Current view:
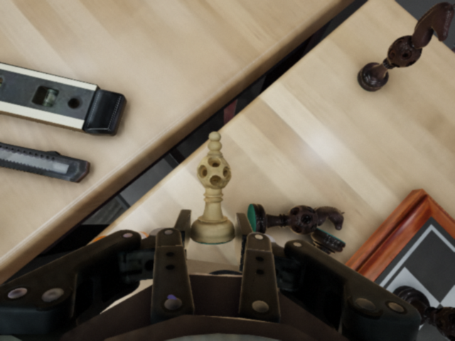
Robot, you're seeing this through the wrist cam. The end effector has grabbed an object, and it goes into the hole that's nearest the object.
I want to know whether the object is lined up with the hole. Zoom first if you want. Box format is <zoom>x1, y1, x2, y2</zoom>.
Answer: <zoom>70, 61, 350, 341</zoom>
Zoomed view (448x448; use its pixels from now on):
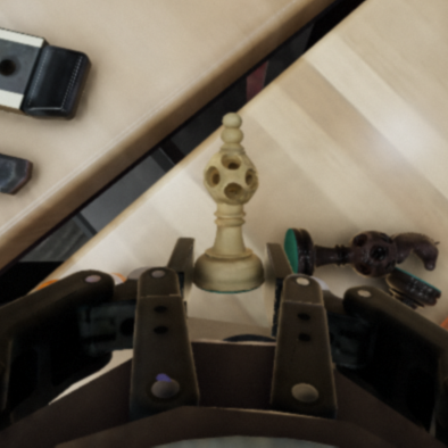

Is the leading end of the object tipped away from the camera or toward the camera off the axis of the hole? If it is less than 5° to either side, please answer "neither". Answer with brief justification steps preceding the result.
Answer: If it were straight, the object would be seen about 71° from end-on
It's seen about 71° from end-on
Its back end leans 71 - 71 = 0°
Answer: neither

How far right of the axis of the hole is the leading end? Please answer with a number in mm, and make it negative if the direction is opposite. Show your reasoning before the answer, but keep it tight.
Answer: Leading end at (228, 281), hole at (250, 352)
Gap along the axis ≈ 28.5 mm
Pushed straight in, it lands at (227, 349)
Its miss has a component of 22.8 px left
Scale that way ≈ 2.46 px/mm
Offset = 22.8 / 2.46 = 9.3 mm
Answer: -9.3
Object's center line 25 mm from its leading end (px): (229, 220)
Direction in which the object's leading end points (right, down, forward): [-0.02, 1.00, 0.09]
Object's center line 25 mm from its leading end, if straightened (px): (229, 220)
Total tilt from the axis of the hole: 0°
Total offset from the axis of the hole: 9.5 mm
